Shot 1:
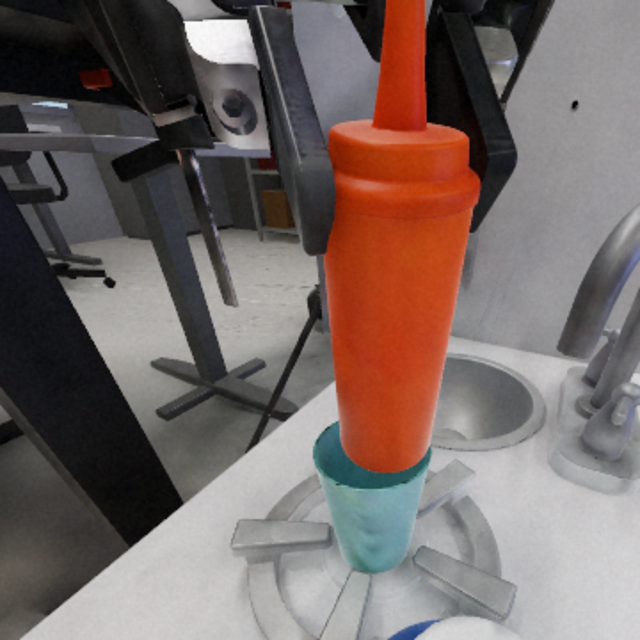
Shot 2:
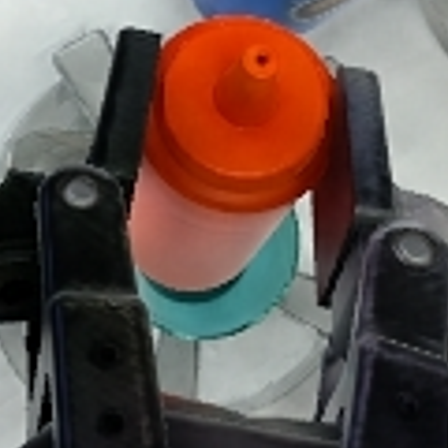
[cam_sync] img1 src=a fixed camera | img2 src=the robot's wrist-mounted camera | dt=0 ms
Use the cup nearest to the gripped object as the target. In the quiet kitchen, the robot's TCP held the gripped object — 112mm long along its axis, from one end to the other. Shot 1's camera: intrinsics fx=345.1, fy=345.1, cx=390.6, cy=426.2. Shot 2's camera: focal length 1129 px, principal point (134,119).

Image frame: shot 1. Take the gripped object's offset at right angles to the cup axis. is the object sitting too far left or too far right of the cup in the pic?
too far right

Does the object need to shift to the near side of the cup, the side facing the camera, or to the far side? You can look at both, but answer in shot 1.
far

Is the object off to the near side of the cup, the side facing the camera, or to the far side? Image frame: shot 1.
near

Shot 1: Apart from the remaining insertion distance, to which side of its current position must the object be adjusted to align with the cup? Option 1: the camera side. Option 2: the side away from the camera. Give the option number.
2

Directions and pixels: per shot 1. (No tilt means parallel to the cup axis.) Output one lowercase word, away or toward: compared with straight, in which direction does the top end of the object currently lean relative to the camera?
toward
